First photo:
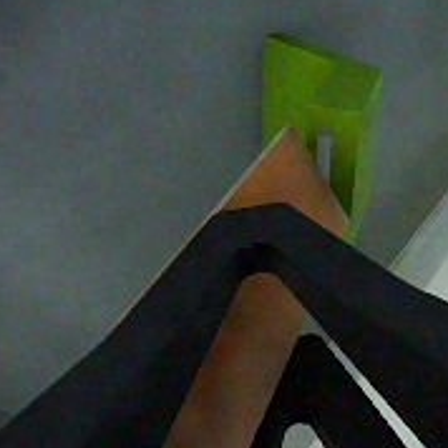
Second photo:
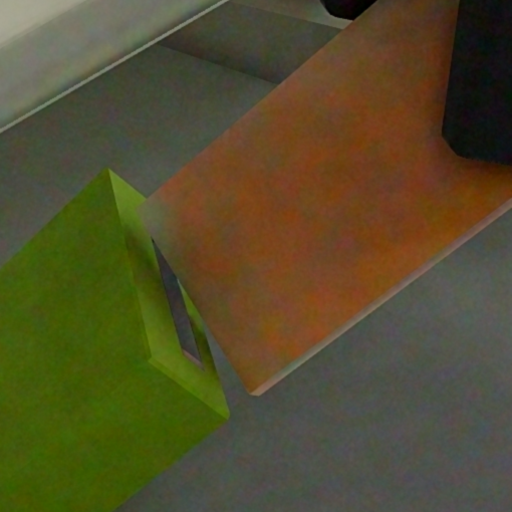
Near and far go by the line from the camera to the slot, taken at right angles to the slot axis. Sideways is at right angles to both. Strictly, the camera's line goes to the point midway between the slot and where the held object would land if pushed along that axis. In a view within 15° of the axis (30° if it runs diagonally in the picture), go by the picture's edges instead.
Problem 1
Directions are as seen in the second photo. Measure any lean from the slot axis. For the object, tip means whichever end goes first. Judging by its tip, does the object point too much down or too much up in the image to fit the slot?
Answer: up
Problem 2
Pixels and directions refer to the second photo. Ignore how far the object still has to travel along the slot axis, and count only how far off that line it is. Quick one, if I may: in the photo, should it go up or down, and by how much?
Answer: Up, 3 mm
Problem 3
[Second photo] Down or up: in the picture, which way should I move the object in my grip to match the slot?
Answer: up
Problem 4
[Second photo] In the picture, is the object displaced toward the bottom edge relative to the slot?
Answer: Yes
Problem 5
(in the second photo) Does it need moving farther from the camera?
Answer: Yes.
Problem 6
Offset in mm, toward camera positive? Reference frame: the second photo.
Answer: 4 mm
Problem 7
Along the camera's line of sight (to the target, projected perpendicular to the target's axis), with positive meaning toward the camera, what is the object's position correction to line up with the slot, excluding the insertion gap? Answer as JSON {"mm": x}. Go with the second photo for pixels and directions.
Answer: {"mm": -4}
